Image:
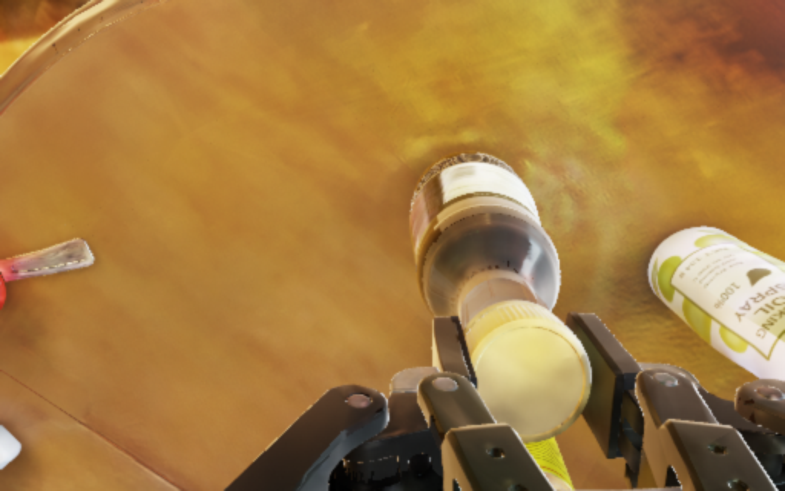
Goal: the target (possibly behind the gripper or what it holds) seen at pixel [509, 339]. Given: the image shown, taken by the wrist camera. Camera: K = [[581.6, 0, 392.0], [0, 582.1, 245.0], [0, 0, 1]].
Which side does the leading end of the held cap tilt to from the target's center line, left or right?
Left
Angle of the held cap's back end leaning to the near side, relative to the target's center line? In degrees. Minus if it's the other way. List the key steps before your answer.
Leading end at [513, 358]
20 mm back along its center line: [529, 383]
If it were straight, that would be at [525, 394]
The difference has a component of 9.0 px to the near side
At about 3.67 px/mm, that's 9.0 / 3.67 = 2.5 mm
Its back end leans asin(2.5 / 20) = 7° that way, so its leading end points to the far side
Final answer: 7
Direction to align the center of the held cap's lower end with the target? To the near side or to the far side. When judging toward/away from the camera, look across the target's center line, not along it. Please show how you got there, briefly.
Leading end at [513, 358], target at [509, 339]
Gap along the axis ≈ 7.0 mm
Pushed straight on, it lands at [510, 348]
Its miss has a component of 9.2 px to the far side
Scale that way ≈ 3.17 px/mm
Offset = 9.2 / 3.17 = 2.9 mm
Final answer: Near side
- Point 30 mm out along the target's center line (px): [525, 389]
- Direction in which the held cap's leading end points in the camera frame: [0.02, -0.11, 0.99]
